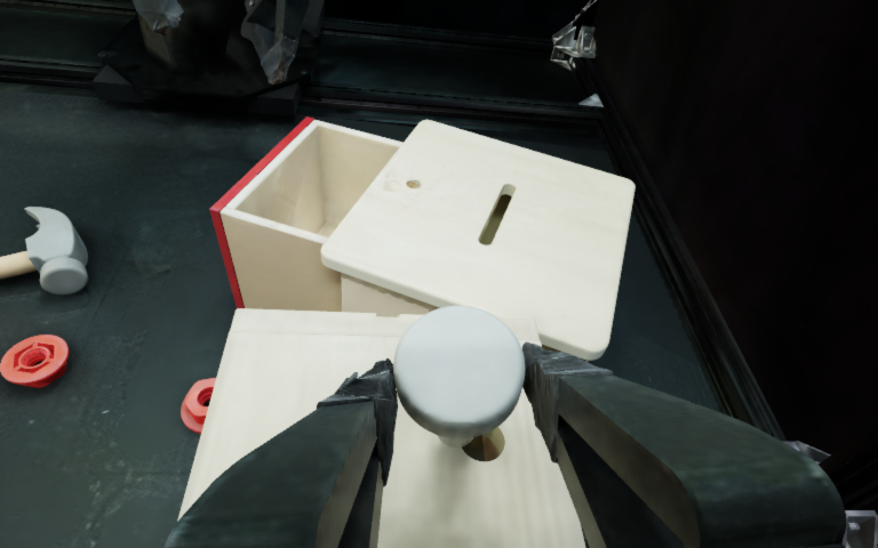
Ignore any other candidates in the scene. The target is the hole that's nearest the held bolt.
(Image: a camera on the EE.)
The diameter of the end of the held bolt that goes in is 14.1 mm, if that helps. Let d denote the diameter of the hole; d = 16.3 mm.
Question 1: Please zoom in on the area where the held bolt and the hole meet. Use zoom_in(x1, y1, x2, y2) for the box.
zoom_in(360, 290, 540, 470)
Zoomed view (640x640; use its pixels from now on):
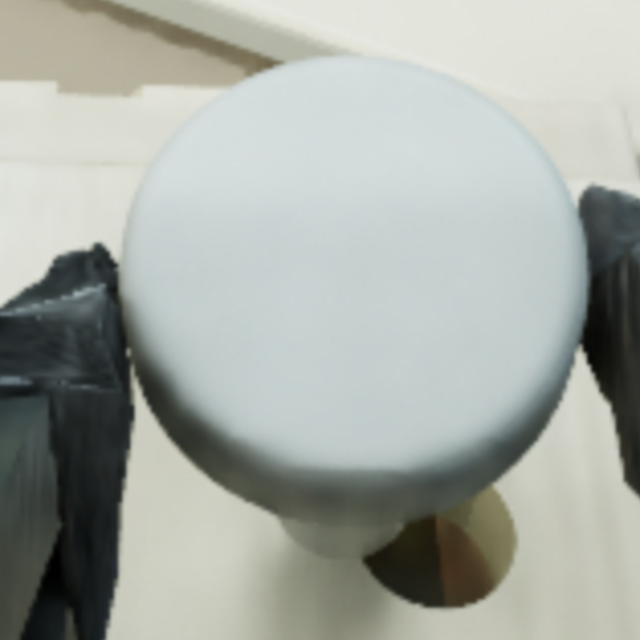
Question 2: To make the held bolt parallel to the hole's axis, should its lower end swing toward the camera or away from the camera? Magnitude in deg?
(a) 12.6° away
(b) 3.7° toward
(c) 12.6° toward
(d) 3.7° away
c
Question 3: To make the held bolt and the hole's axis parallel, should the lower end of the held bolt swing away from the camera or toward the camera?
toward
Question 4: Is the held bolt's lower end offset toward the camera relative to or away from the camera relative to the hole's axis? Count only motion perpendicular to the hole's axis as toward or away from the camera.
toward
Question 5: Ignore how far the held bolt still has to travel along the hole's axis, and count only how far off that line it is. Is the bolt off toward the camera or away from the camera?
toward the camera
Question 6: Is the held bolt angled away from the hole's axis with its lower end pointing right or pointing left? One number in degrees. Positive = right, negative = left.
3.2
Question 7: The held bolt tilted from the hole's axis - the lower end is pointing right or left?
right
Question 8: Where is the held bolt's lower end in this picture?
(342, 488)
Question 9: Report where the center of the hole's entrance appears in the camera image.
(435, 530)
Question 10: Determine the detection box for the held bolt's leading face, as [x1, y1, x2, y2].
[269, 418, 414, 561]
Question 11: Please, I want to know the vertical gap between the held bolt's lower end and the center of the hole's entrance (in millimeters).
10.2 mm
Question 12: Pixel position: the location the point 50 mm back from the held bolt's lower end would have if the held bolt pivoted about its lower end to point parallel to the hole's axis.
(431, 174)
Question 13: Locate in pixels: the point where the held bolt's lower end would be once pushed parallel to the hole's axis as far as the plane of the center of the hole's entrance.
(327, 537)
